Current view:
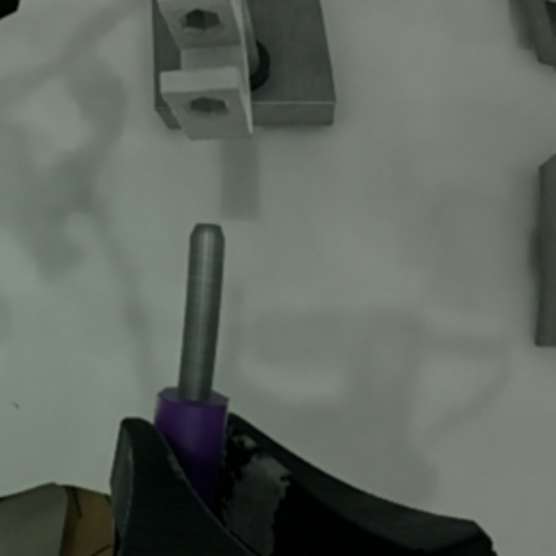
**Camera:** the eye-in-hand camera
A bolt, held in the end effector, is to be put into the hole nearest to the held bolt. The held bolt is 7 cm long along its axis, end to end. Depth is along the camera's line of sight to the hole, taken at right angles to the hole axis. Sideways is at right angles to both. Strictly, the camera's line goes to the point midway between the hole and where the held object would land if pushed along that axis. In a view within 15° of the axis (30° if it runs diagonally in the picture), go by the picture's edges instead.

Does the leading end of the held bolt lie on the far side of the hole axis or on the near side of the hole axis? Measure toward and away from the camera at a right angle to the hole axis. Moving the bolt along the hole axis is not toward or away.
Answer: near side

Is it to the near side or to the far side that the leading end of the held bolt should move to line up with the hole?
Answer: far side

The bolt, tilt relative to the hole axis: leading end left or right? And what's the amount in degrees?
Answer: right, 2°

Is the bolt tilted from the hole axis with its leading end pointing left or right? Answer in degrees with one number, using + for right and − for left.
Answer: +2

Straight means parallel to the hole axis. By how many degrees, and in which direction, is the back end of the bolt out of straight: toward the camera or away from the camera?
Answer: 8°, away from the camera

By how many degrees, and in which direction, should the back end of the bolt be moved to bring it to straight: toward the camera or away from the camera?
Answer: 8°, toward the camera
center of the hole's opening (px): (206, 108)
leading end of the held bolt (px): (208, 224)
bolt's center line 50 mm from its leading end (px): (187, 445)
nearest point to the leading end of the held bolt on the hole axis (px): (207, 229)
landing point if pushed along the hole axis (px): (206, 98)
